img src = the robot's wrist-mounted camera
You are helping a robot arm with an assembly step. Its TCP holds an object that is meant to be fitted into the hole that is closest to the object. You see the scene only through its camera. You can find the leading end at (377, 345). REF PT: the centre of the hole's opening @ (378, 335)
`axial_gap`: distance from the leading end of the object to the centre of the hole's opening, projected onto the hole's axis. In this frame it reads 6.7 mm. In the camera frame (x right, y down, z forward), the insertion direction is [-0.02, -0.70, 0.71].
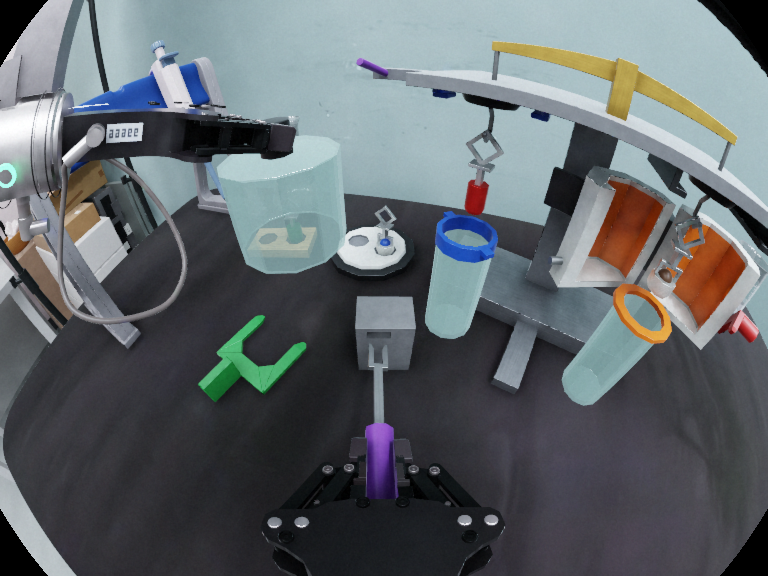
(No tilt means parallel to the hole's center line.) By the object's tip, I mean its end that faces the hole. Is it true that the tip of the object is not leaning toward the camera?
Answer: Yes
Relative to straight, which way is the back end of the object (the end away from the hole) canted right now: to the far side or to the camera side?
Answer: Camera side
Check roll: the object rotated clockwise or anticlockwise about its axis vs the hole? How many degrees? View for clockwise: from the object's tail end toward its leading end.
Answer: Clockwise, 8°
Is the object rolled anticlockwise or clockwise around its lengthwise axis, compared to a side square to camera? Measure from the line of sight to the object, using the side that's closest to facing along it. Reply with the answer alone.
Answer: Clockwise
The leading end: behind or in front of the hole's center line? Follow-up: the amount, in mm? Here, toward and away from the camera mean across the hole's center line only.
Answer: Behind, 4.4 mm
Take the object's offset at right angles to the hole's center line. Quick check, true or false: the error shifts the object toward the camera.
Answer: False
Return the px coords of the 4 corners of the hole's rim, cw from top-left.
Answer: (366, 331), (391, 331), (390, 338), (366, 338)
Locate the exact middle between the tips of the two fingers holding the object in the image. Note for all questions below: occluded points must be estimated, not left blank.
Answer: (380, 445)
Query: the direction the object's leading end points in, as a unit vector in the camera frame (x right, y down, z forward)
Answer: [-0.02, -0.59, 0.81]
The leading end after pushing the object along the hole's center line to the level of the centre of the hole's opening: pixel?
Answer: (377, 338)
